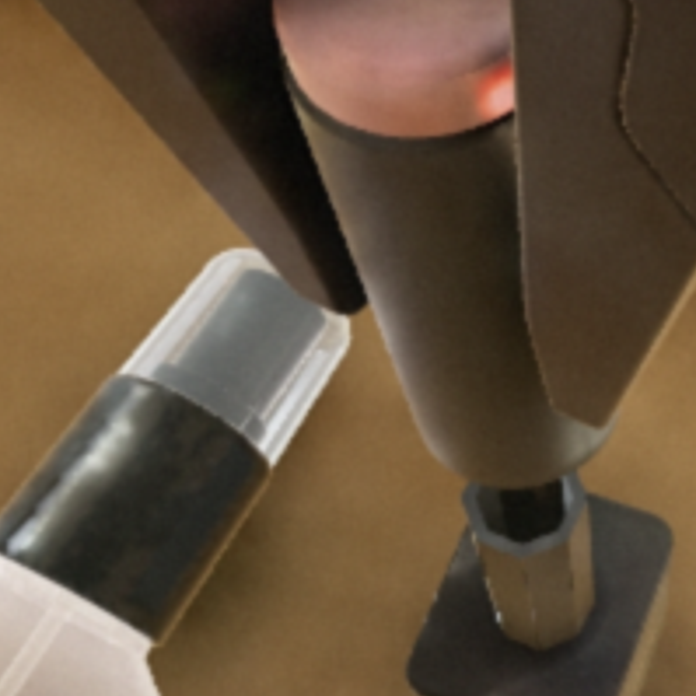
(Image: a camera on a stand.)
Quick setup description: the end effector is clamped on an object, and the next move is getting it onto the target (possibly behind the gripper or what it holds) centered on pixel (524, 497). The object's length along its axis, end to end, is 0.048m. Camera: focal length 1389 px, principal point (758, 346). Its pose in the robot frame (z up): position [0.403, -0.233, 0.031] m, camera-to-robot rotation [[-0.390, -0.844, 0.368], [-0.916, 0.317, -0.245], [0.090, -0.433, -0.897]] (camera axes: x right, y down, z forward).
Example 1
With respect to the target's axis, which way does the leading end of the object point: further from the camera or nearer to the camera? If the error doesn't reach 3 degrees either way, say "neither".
Nearer
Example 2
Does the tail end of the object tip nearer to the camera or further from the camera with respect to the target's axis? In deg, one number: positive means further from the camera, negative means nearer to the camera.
5
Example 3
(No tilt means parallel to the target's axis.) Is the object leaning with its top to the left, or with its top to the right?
Top to the left
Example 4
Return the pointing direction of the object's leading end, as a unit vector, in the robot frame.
[-0.09, -0.03, -1.00]
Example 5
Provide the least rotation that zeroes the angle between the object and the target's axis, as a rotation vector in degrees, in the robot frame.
[1, -5, 0]
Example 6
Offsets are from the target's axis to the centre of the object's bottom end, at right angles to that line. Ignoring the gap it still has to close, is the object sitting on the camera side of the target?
Yes
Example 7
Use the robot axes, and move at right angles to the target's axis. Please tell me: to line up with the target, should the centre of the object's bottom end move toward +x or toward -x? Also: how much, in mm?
2.5 mm +x
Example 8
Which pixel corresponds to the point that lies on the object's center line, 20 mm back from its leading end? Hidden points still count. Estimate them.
(485, 259)
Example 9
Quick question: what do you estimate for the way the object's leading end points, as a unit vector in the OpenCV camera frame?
[-0.03, 0.50, 0.87]
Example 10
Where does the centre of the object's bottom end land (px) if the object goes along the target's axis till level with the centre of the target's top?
(539, 517)
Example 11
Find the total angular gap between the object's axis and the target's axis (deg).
5
